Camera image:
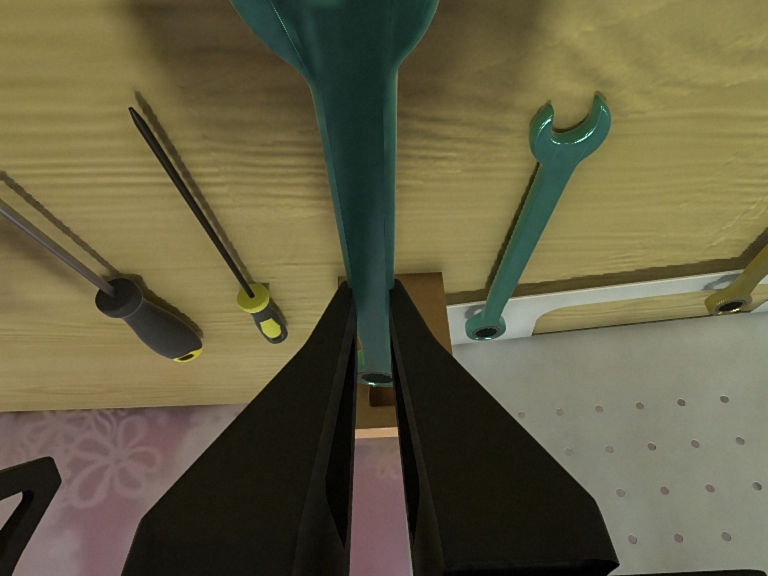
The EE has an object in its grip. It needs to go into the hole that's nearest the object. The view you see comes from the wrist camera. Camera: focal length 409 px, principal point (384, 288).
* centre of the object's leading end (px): (379, 377)
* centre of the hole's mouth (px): (400, 391)
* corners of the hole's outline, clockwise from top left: (367, 379), (431, 376), (433, 404), (368, 407)
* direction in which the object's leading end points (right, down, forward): [0.01, 0.48, 0.88]
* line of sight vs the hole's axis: 14.2°
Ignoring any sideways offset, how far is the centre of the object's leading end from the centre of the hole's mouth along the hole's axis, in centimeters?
Can't tell exactly when looking along the axis: about 0.50 to 2.60 cm. A look from the side would settle it.
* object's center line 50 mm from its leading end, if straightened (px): (376, 336)
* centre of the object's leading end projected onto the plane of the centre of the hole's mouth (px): (379, 383)
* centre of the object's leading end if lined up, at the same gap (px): (400, 385)
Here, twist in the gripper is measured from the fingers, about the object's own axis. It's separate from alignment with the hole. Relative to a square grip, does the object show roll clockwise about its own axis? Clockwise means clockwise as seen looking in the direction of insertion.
yes
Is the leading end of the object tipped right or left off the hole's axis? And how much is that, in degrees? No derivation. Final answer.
right, 0.3°
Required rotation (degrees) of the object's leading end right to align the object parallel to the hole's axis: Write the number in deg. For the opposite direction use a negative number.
-0.3
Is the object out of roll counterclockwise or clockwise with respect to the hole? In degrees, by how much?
clockwise, 7.7°
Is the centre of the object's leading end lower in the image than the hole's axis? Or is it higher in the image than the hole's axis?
higher
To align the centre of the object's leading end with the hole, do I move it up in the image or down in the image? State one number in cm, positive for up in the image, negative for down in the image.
-0.36
